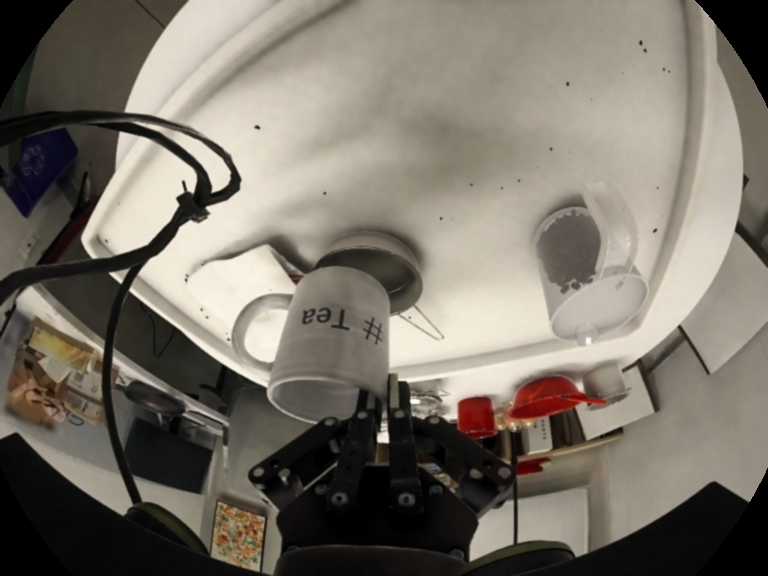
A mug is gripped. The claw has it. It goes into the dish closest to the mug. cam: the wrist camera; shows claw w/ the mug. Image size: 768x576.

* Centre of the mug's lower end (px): [341, 302]
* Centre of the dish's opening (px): [366, 288]
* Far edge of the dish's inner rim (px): [360, 315]
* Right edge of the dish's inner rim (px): [416, 296]
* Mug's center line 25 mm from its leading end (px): [338, 325]
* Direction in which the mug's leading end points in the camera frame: [0.01, -0.69, 0.72]
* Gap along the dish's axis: 16 mm
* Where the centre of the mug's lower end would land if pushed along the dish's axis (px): [344, 287]
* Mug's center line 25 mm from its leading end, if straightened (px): [336, 327]

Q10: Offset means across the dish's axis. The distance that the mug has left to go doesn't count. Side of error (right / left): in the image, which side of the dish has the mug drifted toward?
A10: Left

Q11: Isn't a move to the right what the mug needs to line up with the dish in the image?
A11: Yes

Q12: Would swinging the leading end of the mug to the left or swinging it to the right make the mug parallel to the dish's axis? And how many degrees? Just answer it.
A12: 2 deg right

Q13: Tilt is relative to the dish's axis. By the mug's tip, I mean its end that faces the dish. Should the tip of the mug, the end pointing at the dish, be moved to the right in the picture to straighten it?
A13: Yes

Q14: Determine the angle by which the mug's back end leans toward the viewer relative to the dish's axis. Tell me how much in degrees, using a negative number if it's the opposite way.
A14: 8
